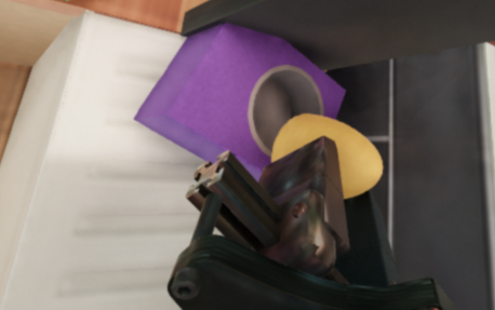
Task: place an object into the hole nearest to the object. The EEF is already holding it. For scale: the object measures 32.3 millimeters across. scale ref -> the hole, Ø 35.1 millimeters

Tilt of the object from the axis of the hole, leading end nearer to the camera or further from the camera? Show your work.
If it were straight, the object would be seen about 39° from end-on
It's seen about 37° from end-on
Its back end leans 39 - 37 = 2° nearer to the camera, so its leading end points further from the camera
=> Further
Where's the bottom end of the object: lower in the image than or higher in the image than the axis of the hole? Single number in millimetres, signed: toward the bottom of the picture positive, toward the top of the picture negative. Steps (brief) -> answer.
Leading end at (304, 153), hole at (288, 111)
Gap along the axis ≈ 3.4 mm
Pushed straight in, it lands at (299, 153)
Its miss has a component of 42.2 px toward the bottom of the picture
Scale that way ≈ 2.47 px/mm
Offset = 42.2 / 2.47 = 17.1 mm
=> 17.1
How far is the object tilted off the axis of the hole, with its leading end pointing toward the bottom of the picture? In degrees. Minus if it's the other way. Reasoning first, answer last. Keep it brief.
Leading end at (304, 153)
30 mm back along its center line: (353, 164)
If it were straight, that would be at (355, 155)
The difference has a component of 8.9 px toward the bottom of the picture
At about 2.92 px/mm, that's 8.9 / 2.92 = 3.0 mm
Its back end leans asin(3.0 / 30) = 6° that way, so its leading end points toward the top of the picture
=> -6
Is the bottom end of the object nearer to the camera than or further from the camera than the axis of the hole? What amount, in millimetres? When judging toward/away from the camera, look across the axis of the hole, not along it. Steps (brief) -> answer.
Leading end at (304, 153), hole at (288, 111)
Gap along the axis ≈ 3.4 mm
Pushed straight in, it lands at (299, 153)
Its miss has a component of 10.6 px further from the camera
Scale that way ≈ 1.89 px/mm
Offset = 10.6 / 1.89 = 5.6 mm
=> Further, 5.6 mm
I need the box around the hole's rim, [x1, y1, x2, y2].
[252, 70, 320, 155]
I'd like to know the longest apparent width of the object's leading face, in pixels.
83 px
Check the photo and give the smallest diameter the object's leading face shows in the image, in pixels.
62 px
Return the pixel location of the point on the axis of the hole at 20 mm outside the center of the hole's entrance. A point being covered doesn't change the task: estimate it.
(319, 109)
